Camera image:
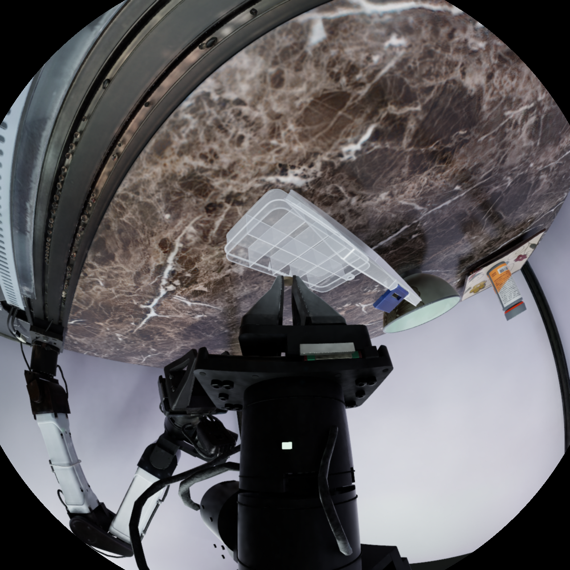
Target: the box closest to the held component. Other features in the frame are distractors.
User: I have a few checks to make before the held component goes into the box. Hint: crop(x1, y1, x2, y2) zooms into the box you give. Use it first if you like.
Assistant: crop(240, 220, 340, 320)
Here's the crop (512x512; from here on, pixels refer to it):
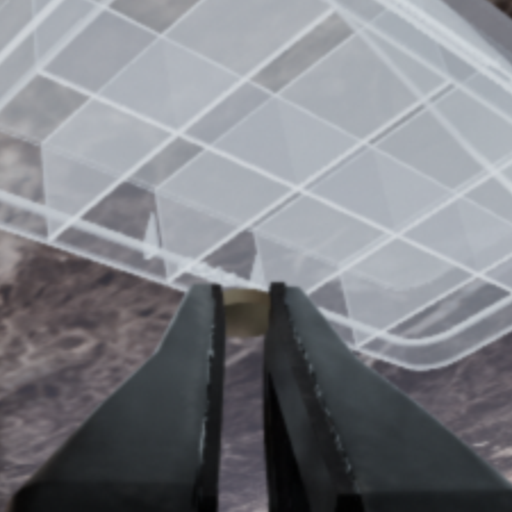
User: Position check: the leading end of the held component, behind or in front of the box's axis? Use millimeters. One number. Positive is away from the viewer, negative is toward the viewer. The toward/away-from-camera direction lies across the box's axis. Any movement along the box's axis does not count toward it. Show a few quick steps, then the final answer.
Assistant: Leading end at (244, 298), box at (282, 258)
Gap along the axis ≈ 4.8 mm
Pushed straight in, it lands at (239, 274)
Its miss has a component of 6.8 px away from the viewer
Scale that way ≈ 3.05 px/mm
Offset = 6.8 / 3.05 = 2.2 mm
=> 2.2
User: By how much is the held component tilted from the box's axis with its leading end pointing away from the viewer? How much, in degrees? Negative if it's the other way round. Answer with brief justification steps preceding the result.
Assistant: Leading end at (244, 298)
10 mm back along its center line: (244, 351)
If it were straight, that would be at (254, 350)
The difference has a component of 0.6 px toward the viewer
At about 2.78 px/mm, that's 0.6 / 2.78 = 0.2 mm
Its rear end leans asin(0.2 / 10) = 1° that way, so its leading end points away from the viewer
=> 1
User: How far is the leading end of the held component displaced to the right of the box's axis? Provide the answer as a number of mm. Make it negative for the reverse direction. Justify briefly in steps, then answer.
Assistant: Leading end at (244, 298), box at (282, 258)
Gap along the axis ≈ 4.8 mm
Pushed straight in, it lands at (239, 274)
Its miss has a component of 45.5 px to the left
Scale that way ≈ 5.88 px/mm
Offset = 45.5 / 5.88 = 7.7 mm
=> -7.7
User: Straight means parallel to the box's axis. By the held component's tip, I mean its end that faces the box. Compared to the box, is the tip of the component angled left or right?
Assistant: Right.
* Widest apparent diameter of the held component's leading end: 70 px
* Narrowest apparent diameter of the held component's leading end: 35 px
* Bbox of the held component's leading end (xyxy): [208, 280, 279, 315]
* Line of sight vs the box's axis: 59°
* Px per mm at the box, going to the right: 5.9
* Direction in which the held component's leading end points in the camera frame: [-0.01, -0.88, 0.48]
